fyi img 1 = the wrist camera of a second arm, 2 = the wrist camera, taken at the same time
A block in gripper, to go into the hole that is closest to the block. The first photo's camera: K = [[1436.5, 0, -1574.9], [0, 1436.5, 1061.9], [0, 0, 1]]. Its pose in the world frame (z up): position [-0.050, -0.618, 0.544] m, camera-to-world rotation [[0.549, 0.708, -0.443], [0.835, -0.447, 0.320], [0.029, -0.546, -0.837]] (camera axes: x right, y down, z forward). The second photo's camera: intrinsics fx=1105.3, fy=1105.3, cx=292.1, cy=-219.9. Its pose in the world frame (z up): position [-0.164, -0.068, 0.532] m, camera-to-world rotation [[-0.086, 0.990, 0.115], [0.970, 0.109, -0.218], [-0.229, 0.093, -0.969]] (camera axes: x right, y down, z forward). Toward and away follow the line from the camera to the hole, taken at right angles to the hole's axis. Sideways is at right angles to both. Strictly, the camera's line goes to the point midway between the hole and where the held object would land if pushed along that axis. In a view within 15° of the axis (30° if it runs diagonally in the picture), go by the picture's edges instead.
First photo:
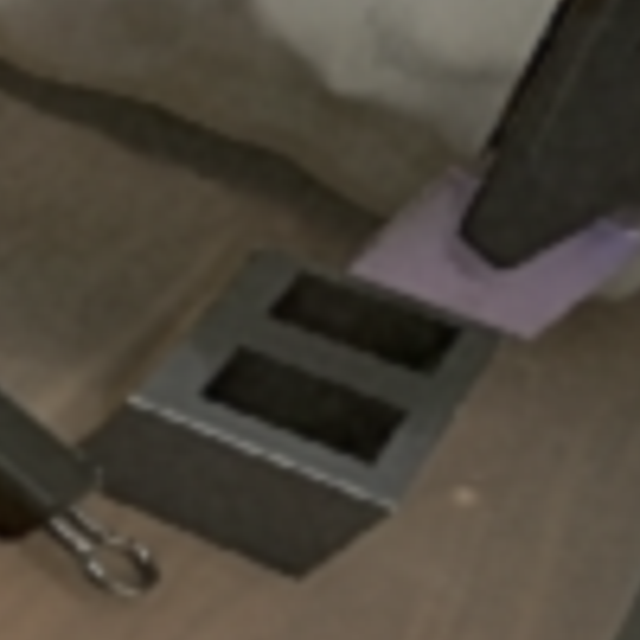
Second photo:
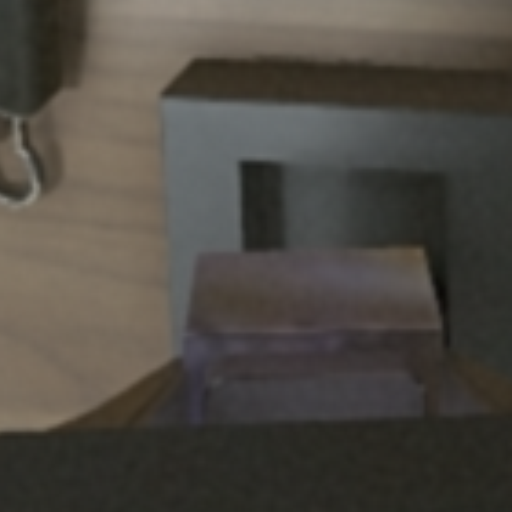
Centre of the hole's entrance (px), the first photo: (303, 403)
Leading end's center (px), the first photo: (431, 299)
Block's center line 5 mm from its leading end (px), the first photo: (460, 275)
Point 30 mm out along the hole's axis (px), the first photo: (464, 269)
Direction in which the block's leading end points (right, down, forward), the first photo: [-0.22, 0.65, 0.73]
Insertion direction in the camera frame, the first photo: [-0.03, 0.55, 0.84]
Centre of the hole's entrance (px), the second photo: (343, 266)
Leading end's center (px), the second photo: (311, 357)
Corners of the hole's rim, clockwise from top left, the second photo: (238, 159), (445, 172), (450, 376), (247, 354)
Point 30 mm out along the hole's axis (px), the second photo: (302, 381)
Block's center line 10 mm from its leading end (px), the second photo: (313, 404)
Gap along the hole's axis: 23.9 mm
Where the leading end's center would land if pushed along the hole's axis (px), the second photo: (342, 268)
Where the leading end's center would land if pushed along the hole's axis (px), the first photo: (305, 404)
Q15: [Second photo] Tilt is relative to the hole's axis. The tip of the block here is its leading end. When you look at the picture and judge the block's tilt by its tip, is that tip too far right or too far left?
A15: The tip is too far left.
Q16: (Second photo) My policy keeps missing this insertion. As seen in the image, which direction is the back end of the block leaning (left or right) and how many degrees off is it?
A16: Right, 13 degrees
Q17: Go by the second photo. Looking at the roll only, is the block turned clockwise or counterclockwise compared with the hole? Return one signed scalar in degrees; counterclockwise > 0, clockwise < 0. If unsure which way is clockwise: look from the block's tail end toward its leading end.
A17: -1
